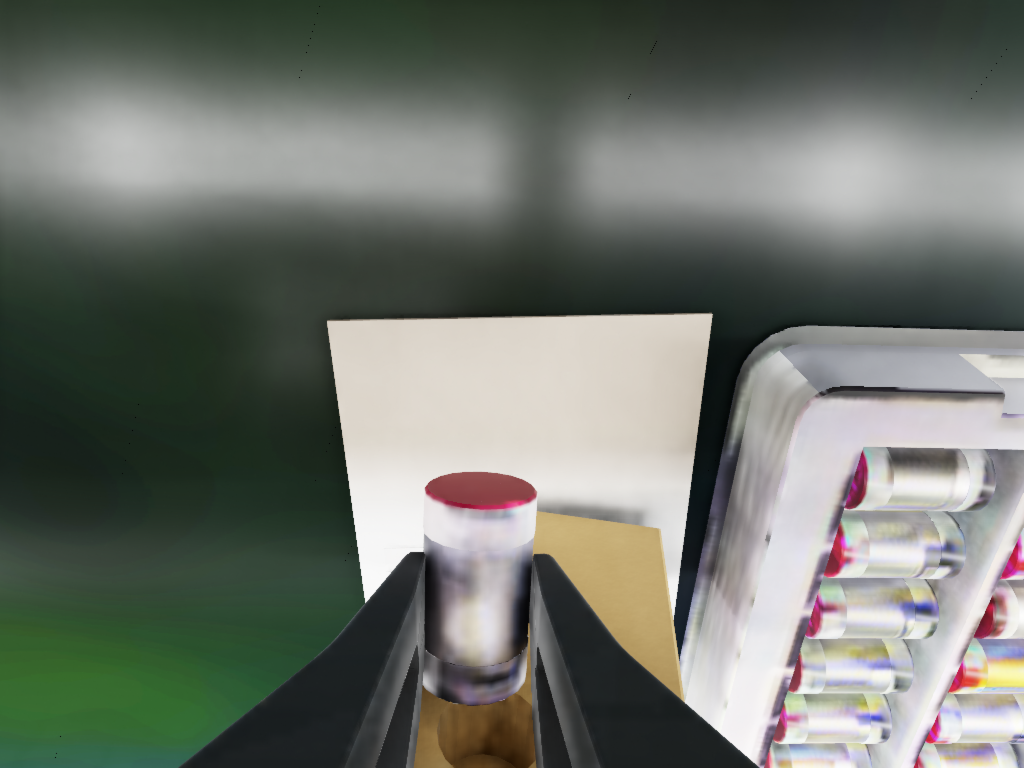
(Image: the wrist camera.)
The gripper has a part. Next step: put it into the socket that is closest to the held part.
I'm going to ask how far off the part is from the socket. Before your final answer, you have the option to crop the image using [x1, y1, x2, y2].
[310, 378, 700, 768]
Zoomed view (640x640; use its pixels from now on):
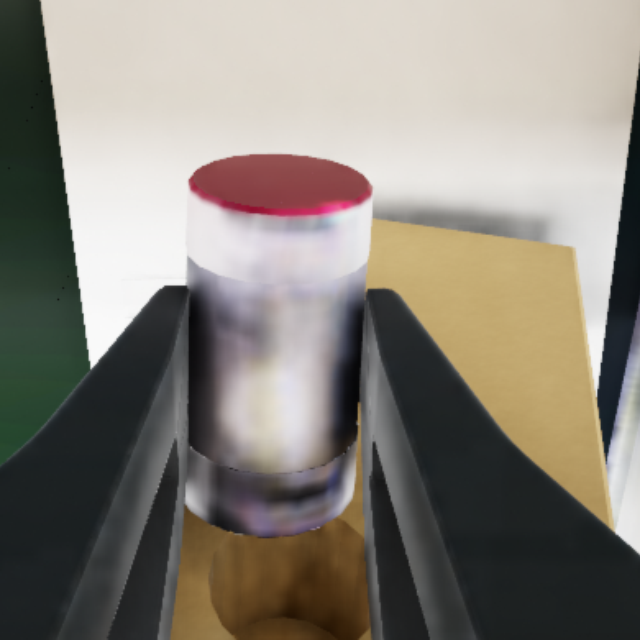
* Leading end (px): (266, 484)
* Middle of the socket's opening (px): (295, 578)
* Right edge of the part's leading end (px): (354, 489)
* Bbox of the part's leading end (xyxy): [177, 435, 354, 541]
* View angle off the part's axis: 57 degrees
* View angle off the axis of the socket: 37 degrees
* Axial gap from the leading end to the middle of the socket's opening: 14.3 mm
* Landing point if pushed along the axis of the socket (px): (259, 575)
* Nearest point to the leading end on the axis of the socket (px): (305, 488)
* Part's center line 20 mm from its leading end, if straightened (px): (278, 339)

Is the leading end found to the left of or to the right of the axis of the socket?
Left

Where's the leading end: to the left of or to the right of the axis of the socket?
Left

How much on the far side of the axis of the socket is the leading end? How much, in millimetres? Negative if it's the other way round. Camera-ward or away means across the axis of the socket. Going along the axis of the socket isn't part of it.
0.0

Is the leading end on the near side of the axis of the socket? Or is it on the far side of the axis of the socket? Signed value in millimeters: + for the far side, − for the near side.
0.0

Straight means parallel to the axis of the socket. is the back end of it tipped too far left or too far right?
left

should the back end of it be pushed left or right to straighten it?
right

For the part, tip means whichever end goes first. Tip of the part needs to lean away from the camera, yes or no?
Yes

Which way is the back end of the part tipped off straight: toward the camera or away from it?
The back end is tipped away from the camera.
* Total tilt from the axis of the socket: 16 degrees
